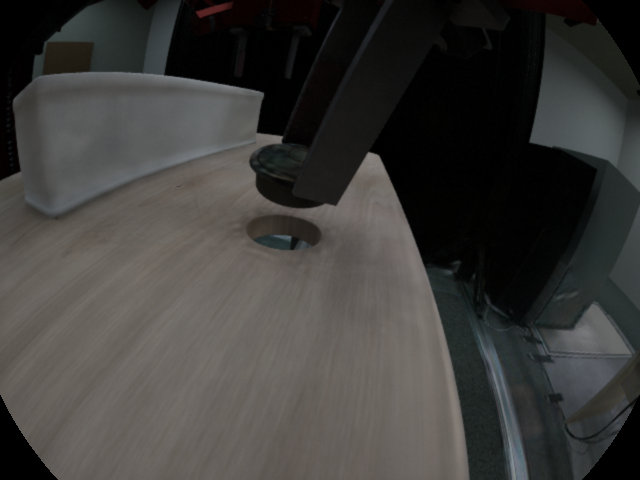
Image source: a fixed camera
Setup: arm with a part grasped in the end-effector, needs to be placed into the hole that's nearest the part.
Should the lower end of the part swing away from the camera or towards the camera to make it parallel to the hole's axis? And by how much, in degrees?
Towards, 15 degrees
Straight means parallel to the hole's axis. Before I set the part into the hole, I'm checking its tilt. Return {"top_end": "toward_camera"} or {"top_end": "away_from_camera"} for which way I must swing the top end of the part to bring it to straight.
{"top_end": "away_from_camera"}
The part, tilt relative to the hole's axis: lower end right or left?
Left
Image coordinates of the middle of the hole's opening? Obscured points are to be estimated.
(284, 229)
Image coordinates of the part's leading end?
(294, 185)
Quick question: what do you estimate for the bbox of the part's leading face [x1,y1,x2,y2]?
[255, 167, 332, 208]
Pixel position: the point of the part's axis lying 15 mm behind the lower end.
(299, 160)
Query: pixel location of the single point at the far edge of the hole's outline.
(286, 214)
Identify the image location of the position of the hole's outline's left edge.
(246, 225)
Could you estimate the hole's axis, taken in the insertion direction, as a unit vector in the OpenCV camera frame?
[-0.16, 0.87, 0.47]
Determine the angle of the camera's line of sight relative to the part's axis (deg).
59 degrees
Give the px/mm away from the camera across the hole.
0.8
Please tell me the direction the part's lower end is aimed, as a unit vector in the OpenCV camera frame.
[-0.21, 0.71, 0.67]
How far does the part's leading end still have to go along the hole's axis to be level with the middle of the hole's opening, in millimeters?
27 mm
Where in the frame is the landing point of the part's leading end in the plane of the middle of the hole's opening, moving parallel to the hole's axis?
(288, 230)
